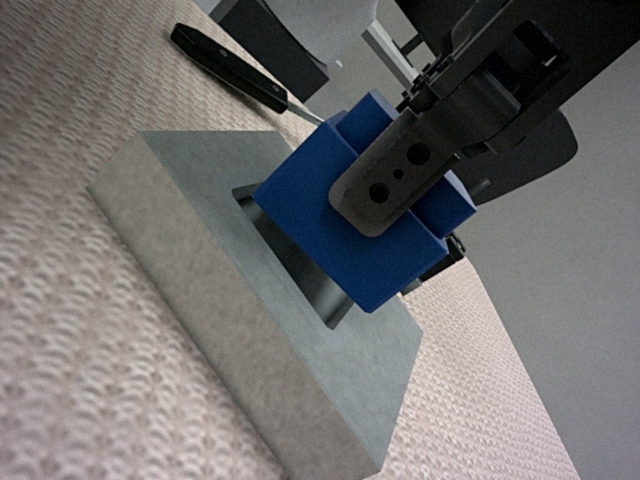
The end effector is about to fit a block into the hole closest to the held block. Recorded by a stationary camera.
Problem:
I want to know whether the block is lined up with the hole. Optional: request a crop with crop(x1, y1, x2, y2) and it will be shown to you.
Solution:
crop(150, 50, 460, 360)
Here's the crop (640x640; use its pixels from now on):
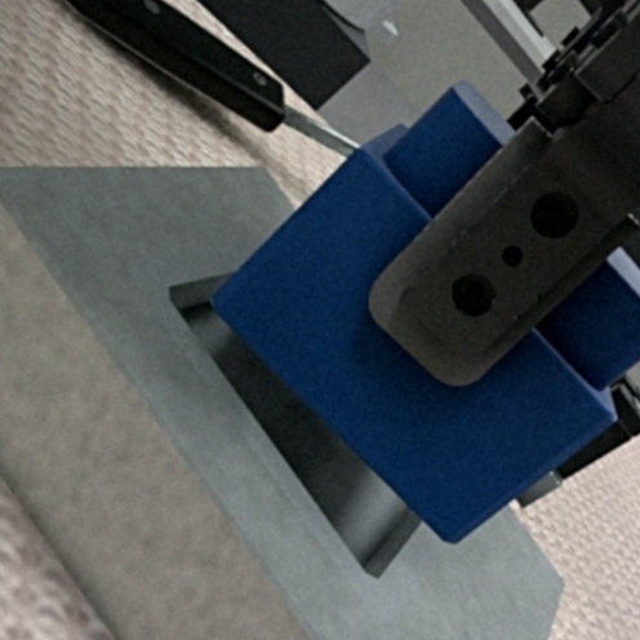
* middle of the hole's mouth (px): [330, 396]
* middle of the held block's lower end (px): [358, 376]
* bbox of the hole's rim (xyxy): [161, 256, 456, 585]
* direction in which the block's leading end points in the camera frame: [-0.70, 0.62, 0.35]
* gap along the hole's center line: 7.3 mm
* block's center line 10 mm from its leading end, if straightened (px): [395, 349]
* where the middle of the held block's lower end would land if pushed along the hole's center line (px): [331, 396]
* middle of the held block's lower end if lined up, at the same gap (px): [356, 376]
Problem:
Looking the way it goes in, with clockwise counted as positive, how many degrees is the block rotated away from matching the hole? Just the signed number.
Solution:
-11
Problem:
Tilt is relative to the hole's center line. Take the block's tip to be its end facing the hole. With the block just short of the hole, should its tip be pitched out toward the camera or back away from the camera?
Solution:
Back away from the camera
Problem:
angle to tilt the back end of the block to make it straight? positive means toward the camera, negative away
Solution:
+3°
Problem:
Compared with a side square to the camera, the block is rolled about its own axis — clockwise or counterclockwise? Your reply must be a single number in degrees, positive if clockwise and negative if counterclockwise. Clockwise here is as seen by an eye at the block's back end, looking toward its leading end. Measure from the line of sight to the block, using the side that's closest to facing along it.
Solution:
-7
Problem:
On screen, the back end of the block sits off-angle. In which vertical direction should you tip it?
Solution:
Down
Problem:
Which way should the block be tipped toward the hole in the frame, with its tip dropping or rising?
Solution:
rising
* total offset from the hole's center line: 0.5 mm
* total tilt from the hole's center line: 6°
